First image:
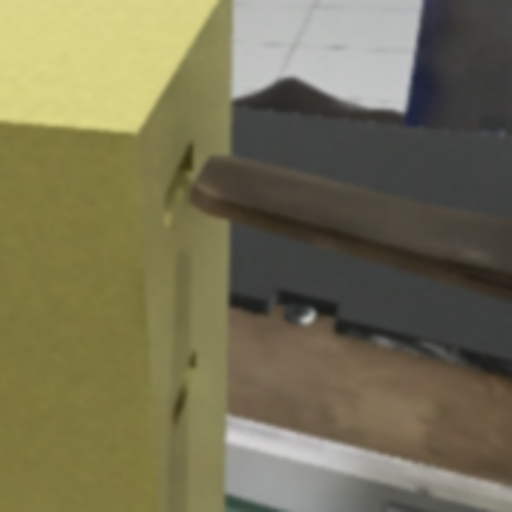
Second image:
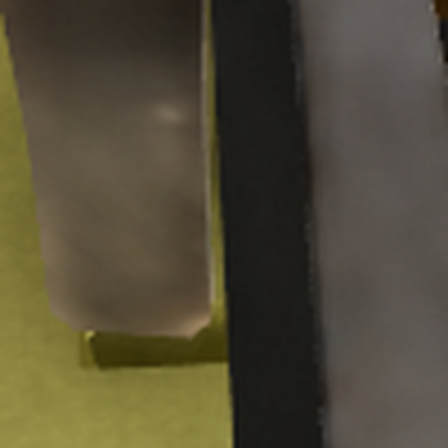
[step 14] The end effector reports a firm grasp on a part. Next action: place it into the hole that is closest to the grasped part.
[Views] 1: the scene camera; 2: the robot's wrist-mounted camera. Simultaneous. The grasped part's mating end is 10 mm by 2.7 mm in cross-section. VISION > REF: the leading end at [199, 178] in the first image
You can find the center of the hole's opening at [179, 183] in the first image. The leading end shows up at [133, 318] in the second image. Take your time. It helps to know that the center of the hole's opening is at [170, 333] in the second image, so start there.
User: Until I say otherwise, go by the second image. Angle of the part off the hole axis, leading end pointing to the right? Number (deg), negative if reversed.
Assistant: -4
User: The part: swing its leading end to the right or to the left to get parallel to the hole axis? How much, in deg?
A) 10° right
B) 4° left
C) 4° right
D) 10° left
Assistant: C
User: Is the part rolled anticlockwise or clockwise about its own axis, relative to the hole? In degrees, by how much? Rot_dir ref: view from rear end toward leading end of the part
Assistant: 7° clockwise
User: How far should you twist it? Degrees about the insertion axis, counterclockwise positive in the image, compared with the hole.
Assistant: +7
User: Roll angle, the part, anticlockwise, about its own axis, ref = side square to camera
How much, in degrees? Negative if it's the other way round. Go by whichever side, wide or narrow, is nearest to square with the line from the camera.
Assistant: -11
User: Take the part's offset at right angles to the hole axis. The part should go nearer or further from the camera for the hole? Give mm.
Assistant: Nearer, 1.0 mm.
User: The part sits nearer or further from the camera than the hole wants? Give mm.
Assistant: Further, 1.0 mm.
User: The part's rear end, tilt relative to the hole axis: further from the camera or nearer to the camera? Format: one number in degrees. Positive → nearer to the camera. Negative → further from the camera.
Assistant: -6
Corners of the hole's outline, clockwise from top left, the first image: [192, 138], [193, 171], [165, 231], [164, 196]
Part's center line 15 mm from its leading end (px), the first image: [354, 214]
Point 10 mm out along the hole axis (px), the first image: [282, 195]
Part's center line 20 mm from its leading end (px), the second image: [117, 148]
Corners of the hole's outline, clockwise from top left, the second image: [78, 306], [260, 297], [263, 361], [78, 371]
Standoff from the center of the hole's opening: 1.5 mm
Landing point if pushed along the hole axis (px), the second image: [135, 327]
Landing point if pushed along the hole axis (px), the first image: [184, 176]
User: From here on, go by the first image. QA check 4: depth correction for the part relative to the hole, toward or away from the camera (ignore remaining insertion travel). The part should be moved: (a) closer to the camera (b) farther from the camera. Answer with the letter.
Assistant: a
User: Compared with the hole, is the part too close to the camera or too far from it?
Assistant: Too far
